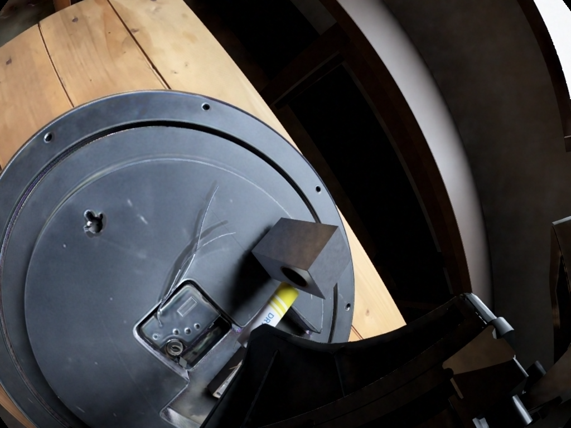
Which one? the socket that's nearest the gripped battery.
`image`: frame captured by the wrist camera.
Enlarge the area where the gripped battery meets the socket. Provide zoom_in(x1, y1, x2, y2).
zoom_in(260, 240, 360, 340)
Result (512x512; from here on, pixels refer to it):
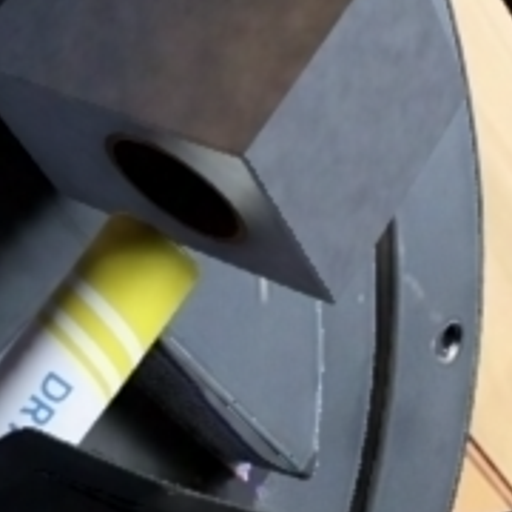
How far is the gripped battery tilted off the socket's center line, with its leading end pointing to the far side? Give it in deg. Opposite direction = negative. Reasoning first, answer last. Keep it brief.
If it were straight, the gripped battery would be seen about 74° from end-on
It's seen about 77° from end-on
Its back end leans 77 - 74 = 3° to the far side, so its leading end points to the near side
Answer: -3
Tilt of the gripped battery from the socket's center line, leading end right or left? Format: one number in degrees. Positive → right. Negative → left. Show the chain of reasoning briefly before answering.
Leading end at (158, 240)
20 mm back along its center line: (67, 364)
If it were straight, that would be at (66, 362)
The difference has a component of 1.9 px right
At about 8.0 px/mm, that's 1.9 / 8.0 = 0.2 mm
Its back end leans asin(0.2 / 20) = 1° that way, so its leading end points left
Answer: -1
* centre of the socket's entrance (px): (174, 190)
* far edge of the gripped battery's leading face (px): (151, 249)
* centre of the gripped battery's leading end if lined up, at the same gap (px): (148, 225)
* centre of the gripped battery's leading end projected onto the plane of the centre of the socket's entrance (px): (184, 206)
